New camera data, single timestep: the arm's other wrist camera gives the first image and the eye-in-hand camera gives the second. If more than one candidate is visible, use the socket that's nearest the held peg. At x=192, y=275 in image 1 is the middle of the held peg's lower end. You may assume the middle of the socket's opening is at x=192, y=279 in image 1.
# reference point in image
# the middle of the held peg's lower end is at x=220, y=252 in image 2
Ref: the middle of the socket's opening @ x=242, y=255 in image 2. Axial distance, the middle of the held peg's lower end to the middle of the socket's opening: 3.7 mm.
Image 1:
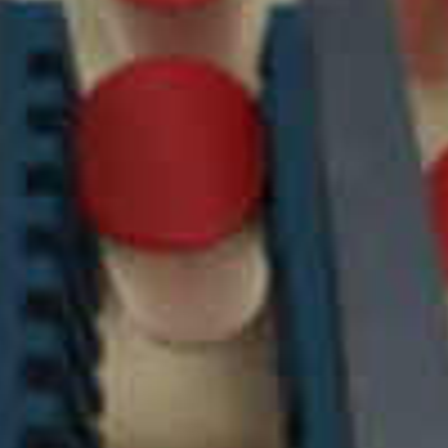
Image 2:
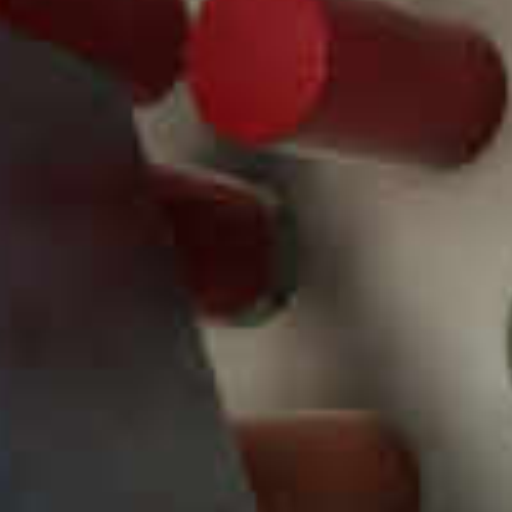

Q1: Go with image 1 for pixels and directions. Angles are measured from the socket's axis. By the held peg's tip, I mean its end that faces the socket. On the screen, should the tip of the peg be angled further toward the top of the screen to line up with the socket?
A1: Yes

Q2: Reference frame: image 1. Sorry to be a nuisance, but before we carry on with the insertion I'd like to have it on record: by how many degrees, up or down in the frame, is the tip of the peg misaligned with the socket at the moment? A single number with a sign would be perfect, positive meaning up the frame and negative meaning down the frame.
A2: -4.8°

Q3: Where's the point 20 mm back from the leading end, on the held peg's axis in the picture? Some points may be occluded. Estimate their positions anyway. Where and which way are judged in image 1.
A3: x=182, y=223

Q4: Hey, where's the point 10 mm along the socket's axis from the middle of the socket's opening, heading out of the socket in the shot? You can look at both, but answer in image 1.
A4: x=187, y=266

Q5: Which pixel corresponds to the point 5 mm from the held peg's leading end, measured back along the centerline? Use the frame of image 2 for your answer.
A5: x=186, y=245

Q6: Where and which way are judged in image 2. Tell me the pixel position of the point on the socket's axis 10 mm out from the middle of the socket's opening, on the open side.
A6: x=177, y=250

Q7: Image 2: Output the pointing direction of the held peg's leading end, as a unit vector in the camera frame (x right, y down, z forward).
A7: [0.73, 0.12, 0.67]

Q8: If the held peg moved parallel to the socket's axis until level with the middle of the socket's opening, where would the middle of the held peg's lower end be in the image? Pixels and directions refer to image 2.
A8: x=243, y=254

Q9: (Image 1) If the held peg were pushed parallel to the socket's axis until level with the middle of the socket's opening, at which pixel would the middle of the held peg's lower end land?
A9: x=194, y=279
